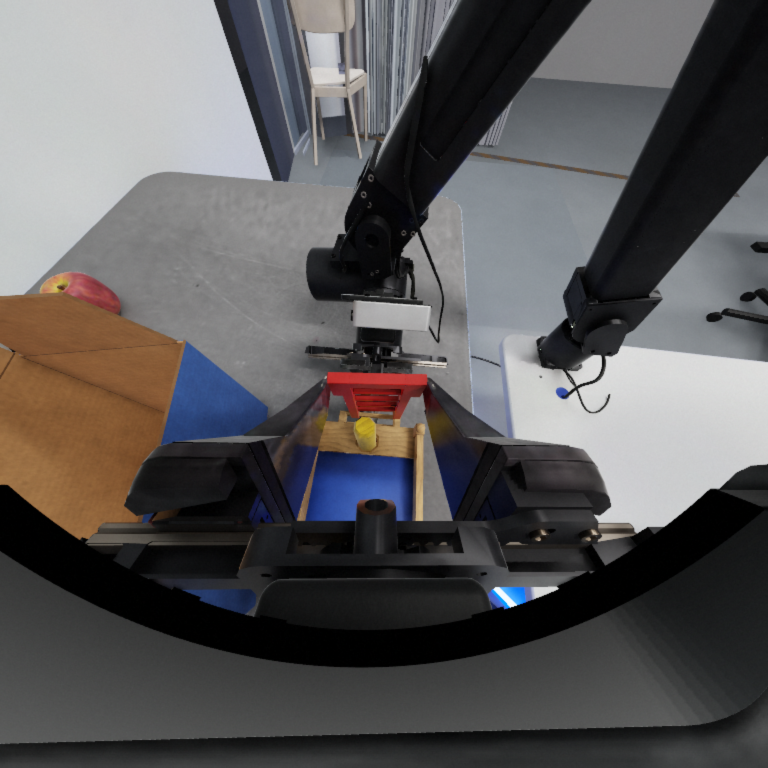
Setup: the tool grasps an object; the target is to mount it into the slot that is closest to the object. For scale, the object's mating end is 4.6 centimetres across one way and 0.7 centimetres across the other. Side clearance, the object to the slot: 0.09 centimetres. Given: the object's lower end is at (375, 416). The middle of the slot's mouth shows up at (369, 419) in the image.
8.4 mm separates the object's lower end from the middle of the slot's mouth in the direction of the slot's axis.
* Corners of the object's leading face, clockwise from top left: (353, 413), (398, 414), (398, 418), (353, 418)
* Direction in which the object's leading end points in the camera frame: [-0.04, 0.34, 0.94]
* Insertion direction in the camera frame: [-0.03, 0.42, 0.90]
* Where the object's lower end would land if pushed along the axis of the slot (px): (376, 418)
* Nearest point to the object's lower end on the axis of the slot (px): (369, 417)

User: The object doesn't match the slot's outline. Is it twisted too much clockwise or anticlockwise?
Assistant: anticlockwise

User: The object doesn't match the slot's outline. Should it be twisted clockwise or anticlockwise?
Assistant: clockwise

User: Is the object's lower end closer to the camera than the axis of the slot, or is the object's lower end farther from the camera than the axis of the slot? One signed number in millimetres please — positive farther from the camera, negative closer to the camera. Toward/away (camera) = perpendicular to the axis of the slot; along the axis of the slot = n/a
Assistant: 0.5

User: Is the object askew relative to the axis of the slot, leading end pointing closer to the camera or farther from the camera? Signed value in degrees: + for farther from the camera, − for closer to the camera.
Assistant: 5

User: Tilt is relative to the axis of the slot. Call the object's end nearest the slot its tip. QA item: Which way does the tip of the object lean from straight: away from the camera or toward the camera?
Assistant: The tip leans 5° away from the camera.

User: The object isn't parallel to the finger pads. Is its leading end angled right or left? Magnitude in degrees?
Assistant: Left, 1°
